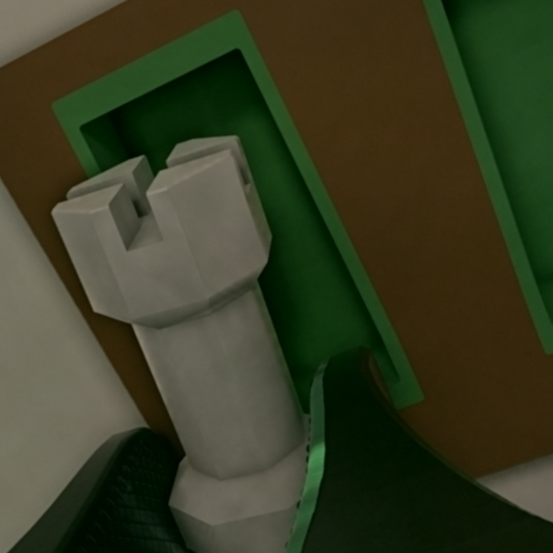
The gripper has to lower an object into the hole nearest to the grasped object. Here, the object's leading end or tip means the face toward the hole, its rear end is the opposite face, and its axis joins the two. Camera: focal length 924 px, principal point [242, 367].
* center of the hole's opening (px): [244, 262]
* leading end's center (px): [225, 316]
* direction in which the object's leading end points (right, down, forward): [0.09, -0.45, 0.89]
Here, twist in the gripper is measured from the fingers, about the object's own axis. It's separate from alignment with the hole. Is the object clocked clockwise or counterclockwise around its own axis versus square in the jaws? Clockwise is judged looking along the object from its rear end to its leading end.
clockwise
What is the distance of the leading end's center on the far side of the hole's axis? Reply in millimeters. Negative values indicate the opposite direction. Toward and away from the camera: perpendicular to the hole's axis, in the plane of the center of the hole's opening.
7.5
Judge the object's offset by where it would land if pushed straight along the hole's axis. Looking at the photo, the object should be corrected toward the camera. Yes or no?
Yes
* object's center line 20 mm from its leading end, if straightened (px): [206, 392]
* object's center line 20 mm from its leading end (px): [205, 391]
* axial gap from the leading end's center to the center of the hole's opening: 0.4 mm
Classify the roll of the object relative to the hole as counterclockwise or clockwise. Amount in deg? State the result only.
clockwise, 7°
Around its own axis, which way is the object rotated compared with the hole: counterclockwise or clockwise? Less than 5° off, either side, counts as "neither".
clockwise
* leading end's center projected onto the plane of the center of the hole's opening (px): [225, 315]
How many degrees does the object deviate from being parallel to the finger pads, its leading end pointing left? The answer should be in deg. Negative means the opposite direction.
0
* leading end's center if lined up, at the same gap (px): [243, 263]
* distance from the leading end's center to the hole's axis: 7.6 mm
